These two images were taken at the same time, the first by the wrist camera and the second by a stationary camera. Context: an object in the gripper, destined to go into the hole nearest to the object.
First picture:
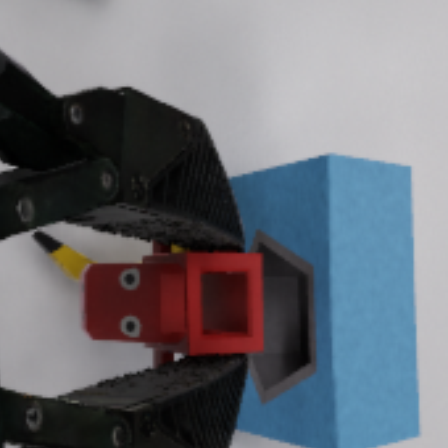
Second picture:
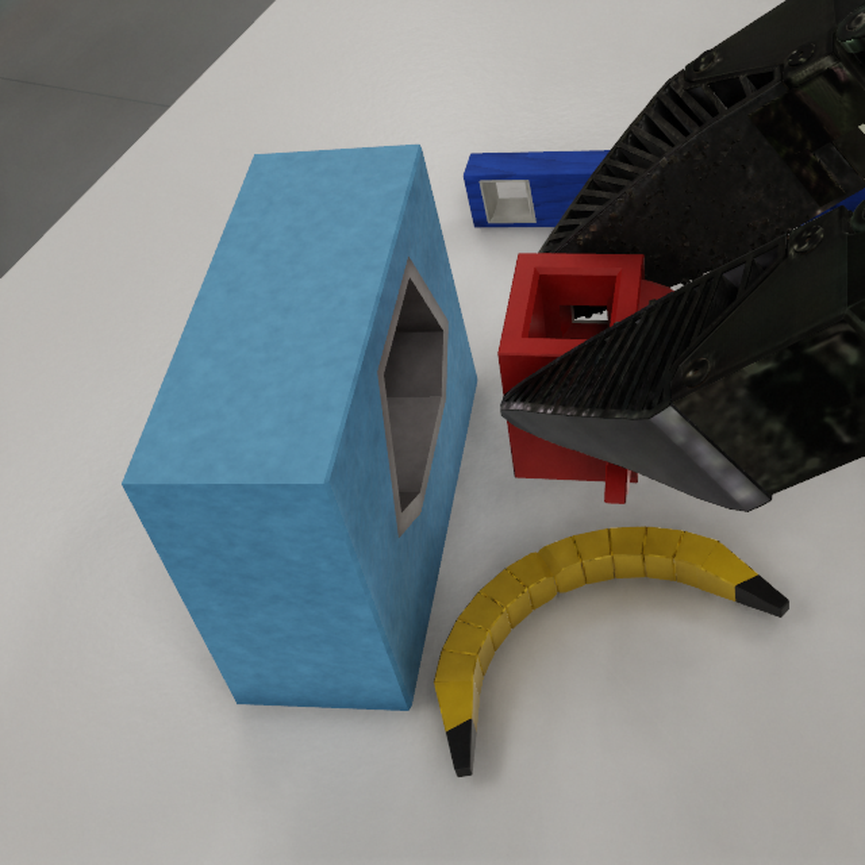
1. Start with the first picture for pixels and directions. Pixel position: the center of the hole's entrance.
(276,317)

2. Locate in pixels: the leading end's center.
(234,301)

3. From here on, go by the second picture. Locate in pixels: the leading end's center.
(516,366)

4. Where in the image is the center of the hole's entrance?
(414,386)

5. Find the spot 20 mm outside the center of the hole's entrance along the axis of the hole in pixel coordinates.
(510,384)

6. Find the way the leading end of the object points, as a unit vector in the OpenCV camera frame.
[-0.98, -0.04, 0.21]

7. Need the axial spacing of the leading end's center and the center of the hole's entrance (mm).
23.7 mm

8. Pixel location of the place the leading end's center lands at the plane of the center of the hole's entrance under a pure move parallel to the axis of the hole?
(398,369)

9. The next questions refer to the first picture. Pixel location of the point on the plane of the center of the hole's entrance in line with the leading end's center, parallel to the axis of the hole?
(295,300)

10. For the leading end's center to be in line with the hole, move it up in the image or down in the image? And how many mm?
down, 5.6 mm

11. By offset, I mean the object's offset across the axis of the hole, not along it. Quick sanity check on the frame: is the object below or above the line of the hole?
Above

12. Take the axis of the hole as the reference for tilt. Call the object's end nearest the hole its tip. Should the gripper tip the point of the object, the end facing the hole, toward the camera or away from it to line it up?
Away from it

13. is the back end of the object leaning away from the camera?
yes

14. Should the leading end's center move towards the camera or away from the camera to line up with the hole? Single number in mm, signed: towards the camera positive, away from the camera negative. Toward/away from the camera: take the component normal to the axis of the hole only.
-11.0

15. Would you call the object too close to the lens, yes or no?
Yes

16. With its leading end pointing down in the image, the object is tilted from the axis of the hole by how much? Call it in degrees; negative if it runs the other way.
1

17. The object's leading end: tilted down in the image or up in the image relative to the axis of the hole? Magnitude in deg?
down, 1°

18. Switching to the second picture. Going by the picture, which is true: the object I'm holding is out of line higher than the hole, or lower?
higher

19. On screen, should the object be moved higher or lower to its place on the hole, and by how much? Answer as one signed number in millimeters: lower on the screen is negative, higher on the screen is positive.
-3.5 mm
